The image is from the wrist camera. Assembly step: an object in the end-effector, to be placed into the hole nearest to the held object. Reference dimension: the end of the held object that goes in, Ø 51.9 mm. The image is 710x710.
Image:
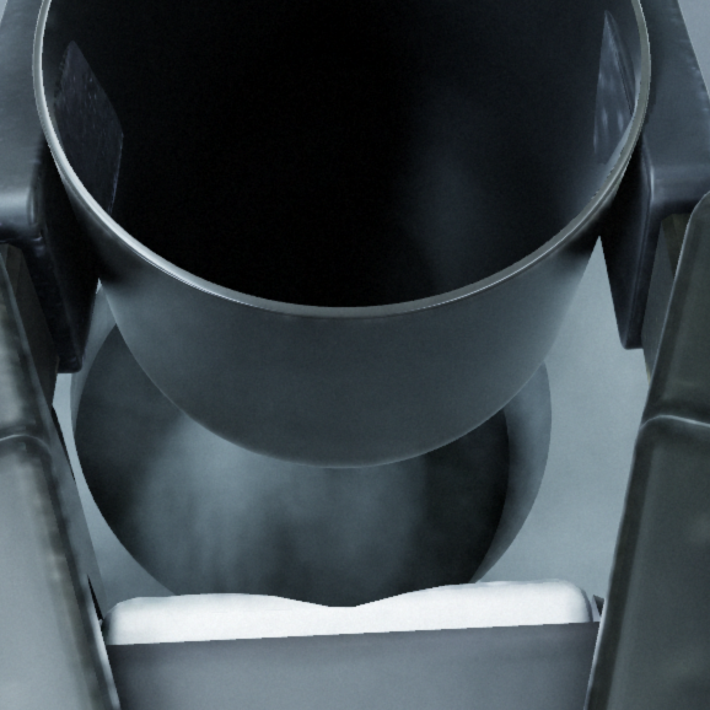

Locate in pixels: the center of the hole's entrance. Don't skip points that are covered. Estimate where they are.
[317, 387]

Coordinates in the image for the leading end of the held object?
[340, 298]

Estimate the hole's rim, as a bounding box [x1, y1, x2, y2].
[70, 174, 550, 639]

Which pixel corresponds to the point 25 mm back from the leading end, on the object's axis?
[341, 196]

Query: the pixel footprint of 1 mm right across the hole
8.4

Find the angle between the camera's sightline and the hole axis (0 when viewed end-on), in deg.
21°

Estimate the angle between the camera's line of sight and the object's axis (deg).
25°

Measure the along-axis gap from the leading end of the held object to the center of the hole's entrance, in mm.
4.3 mm

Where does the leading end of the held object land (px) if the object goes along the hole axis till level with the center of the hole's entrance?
[334, 312]

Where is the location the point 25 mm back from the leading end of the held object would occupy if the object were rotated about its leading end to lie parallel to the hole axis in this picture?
[375, 205]

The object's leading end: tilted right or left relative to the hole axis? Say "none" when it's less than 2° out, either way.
Right

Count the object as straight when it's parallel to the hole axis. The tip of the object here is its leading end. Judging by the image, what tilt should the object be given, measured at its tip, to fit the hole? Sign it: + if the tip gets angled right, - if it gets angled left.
-8°

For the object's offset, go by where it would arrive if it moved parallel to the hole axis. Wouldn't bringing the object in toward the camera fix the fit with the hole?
Yes

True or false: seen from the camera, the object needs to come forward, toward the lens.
True
